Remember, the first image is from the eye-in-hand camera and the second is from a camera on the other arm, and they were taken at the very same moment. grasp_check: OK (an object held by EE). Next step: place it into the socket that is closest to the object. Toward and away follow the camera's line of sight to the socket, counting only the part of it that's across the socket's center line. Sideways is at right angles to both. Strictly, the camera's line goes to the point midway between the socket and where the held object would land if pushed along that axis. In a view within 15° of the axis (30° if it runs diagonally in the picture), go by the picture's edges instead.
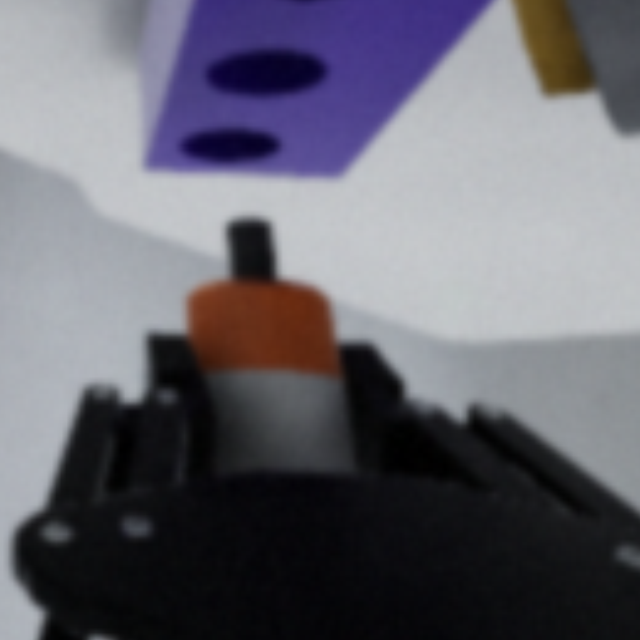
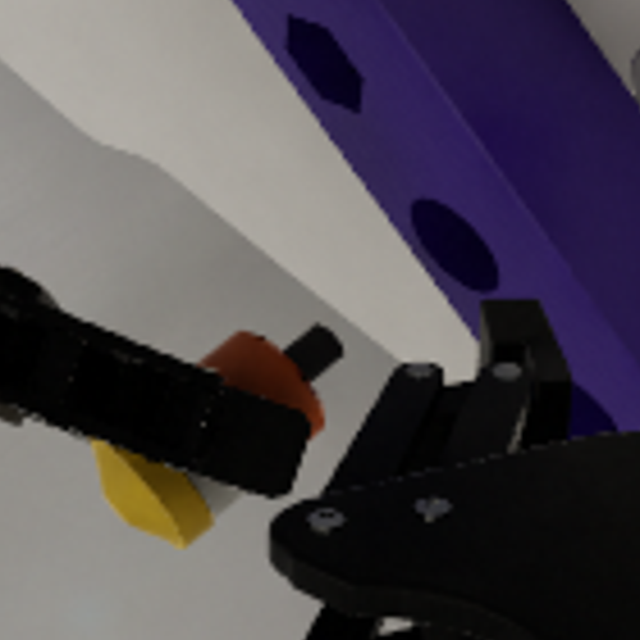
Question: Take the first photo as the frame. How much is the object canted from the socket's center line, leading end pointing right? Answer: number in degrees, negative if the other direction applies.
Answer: 0
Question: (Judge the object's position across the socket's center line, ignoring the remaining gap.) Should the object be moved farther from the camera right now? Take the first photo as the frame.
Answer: Yes
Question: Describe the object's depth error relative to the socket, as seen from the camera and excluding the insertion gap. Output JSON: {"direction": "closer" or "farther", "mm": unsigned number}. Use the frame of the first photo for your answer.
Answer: {"direction": "closer", "mm": 2}
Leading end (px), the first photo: (248, 222)
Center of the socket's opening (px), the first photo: (265, 74)
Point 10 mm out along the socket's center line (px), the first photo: (271, 118)
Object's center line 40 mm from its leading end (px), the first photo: (273, 458)
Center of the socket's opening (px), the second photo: (454, 246)
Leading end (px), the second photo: (330, 339)
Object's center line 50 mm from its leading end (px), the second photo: (143, 489)
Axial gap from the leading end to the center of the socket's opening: 32 mm
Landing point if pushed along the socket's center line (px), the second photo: (437, 247)
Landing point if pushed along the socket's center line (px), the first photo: (232, 72)
